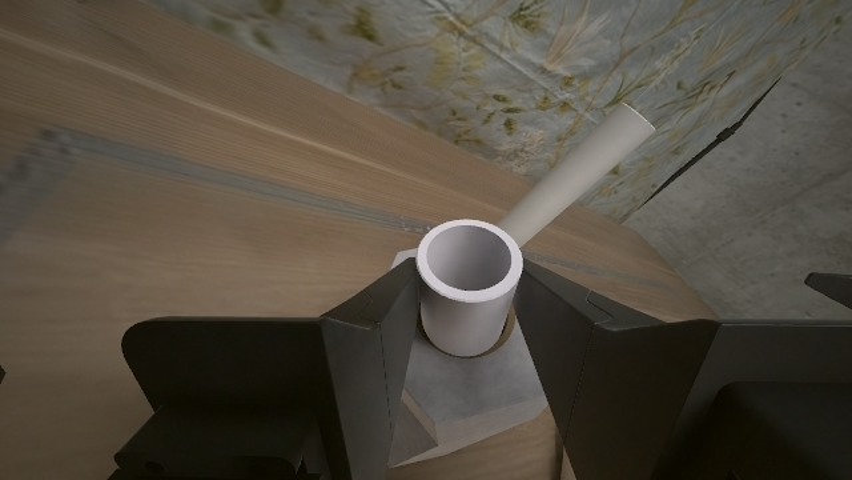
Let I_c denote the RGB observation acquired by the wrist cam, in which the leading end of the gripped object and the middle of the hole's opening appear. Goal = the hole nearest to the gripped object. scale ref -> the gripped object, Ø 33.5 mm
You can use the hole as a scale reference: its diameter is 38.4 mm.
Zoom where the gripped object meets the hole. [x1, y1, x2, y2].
[340, 220, 580, 460]
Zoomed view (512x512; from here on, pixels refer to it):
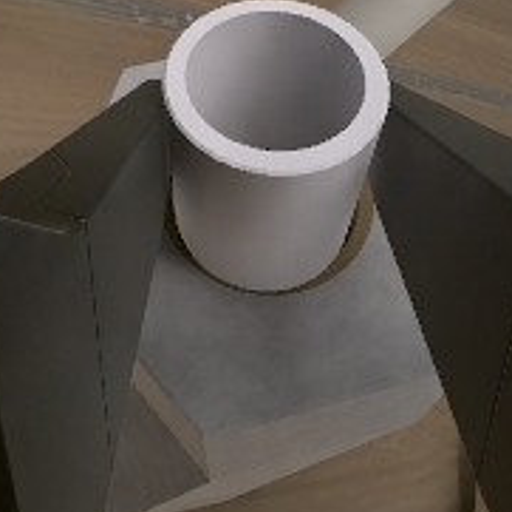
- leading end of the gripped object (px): [260, 206]
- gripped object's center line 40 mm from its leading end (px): [273, 77]
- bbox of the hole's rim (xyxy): [171, 111, 360, 280]
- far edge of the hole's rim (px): [269, 111]
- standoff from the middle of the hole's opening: 2.6 mm
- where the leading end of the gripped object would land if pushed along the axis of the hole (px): [260, 212]
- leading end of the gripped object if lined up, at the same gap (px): [264, 180]
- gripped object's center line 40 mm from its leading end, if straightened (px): [268, 77]
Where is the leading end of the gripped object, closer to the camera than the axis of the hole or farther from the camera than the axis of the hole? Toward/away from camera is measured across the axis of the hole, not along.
closer
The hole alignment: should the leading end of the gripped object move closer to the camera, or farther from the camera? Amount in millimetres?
farther, 5.7 mm
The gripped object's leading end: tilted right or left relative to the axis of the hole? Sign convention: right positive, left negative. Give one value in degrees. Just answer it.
-1
